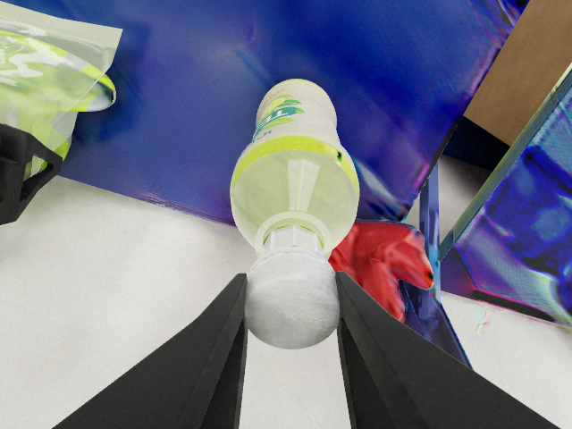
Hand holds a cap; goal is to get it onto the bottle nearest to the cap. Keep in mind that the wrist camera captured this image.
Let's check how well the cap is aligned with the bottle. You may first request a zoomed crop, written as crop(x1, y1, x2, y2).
crop(230, 240, 350, 360)
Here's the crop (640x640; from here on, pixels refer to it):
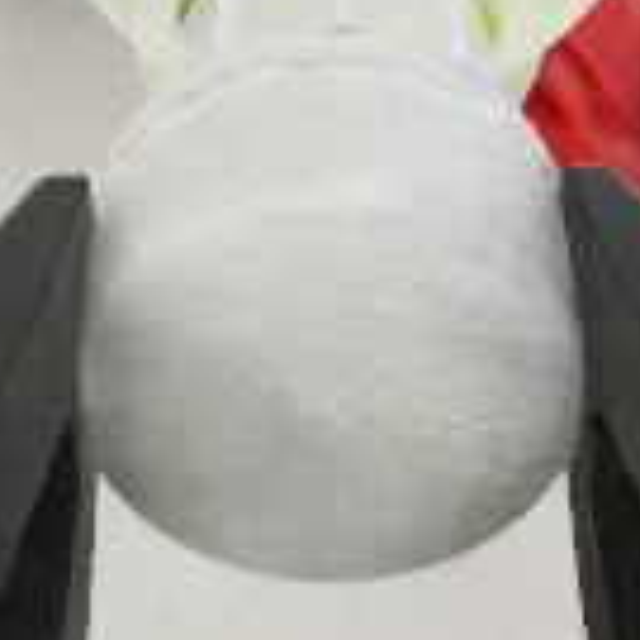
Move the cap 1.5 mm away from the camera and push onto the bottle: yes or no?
No. Swing the cap's back end 4 degrees away from the camera, pivoting on its leading end. Then make that move, and slide it straight on.
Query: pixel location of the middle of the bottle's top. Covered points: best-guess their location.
[336, 151]
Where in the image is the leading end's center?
[328, 231]
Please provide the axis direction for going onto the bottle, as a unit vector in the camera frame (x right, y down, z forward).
[0.02, -0.52, 0.86]
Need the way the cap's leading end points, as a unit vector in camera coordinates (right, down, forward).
[0.01, -0.46, 0.89]
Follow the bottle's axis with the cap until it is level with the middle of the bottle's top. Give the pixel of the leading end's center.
[329, 134]
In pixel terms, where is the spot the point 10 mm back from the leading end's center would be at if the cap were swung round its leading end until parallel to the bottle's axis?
[328, 344]
